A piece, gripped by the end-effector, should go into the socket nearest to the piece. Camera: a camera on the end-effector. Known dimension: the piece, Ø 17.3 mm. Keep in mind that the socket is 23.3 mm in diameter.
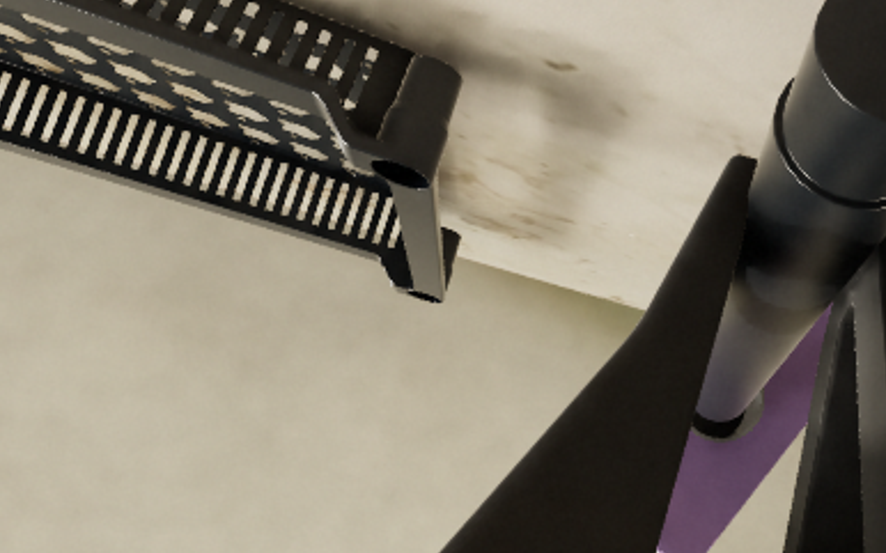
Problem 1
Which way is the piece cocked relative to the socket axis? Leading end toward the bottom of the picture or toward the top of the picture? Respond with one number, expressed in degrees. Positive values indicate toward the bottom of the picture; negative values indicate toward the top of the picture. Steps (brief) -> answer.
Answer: Leading end at (719,389)
50 mm back along its center line: (747,337)
If it were straight, that would be at (774,354)
The difference has a component of 16.0 px toward the top of the picture
At about 4.88 px/mm, that's 16.0 / 4.88 = 3.3 mm
Its back end leans asin(3.3 / 50) = 4° that way, so its leading end points toward the bottom of the picture
Answer: 4

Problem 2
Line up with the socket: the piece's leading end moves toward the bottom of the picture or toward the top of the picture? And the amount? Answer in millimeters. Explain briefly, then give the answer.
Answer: Leading end at (719,389), socket at (720,395)
Gap along the axis ≈ 6.3 mm
Pushed straight in, it lands at (714,392)
Its miss has a component of 2.9 px toward the top of the picture
Scale that way ≈ 3.58 px/mm
Offset = 2.9 / 3.58 = 0.8 mm
Answer: 0.8 mm down

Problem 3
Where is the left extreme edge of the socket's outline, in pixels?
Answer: (679,394)

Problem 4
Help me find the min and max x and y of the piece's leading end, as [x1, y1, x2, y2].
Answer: [687, 358, 751, 421]
